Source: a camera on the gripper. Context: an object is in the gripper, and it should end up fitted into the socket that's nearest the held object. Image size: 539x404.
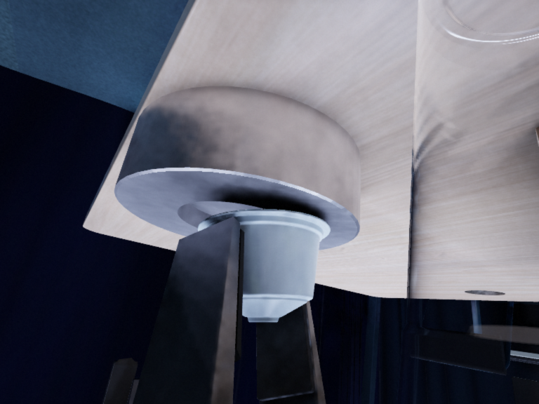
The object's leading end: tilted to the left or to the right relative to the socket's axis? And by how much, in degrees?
7 degrees left
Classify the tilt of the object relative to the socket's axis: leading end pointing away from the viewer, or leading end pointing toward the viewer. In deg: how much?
1 degree away
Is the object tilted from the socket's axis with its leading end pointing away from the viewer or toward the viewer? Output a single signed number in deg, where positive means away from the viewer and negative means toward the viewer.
1
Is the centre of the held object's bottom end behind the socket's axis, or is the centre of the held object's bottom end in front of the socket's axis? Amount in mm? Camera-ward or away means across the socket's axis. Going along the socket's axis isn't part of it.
21 mm in front
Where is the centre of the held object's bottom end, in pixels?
(264, 229)
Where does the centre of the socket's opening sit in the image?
(239, 224)
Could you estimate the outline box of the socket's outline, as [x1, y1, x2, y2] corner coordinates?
[177, 201, 299, 240]
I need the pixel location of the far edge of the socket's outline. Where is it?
(238, 238)
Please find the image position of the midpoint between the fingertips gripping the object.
(250, 268)
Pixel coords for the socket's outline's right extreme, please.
(298, 233)
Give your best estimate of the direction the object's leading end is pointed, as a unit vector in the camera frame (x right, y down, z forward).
[0.00, -0.93, 0.37]
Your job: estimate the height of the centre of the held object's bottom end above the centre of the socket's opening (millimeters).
6
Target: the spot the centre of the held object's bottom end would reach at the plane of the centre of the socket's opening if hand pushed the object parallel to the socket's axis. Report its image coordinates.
(266, 214)
